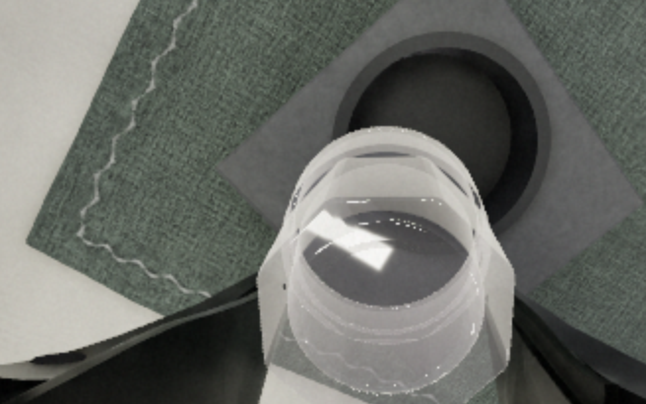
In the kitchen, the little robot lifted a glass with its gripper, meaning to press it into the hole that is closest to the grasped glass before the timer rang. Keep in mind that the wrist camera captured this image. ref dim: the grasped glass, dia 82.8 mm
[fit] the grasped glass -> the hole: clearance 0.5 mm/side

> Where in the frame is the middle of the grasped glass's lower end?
[385, 223]
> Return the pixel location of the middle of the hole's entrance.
[442, 150]
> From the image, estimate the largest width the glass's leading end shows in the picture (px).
190 px
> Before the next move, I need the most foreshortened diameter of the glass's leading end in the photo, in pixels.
183 px
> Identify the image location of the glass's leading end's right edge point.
[481, 223]
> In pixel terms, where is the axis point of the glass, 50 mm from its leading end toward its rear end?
[385, 264]
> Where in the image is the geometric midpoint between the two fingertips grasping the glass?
[386, 276]
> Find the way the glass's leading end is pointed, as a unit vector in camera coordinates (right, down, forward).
[0.02, -0.26, 0.97]
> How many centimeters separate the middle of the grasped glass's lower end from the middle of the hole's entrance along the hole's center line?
Unclear from nearly end-on: about 0.00 to 1.70 cm. A side view would help.
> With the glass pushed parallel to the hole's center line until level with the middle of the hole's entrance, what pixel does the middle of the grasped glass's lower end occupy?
[384, 220]
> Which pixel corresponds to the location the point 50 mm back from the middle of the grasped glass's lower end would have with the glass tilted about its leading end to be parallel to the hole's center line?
[399, 265]
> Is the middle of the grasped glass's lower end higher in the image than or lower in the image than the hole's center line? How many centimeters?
lower, 3.08 cm
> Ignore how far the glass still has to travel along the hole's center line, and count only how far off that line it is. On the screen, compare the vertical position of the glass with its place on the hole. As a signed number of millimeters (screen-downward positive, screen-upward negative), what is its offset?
+30.8 mm
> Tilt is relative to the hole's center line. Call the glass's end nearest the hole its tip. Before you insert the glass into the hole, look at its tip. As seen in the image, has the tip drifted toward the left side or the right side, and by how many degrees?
The right side, 5.4 degrees
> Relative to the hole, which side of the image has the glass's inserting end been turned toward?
Right
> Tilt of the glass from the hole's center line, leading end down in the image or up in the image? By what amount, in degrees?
down, 0.6 degrees
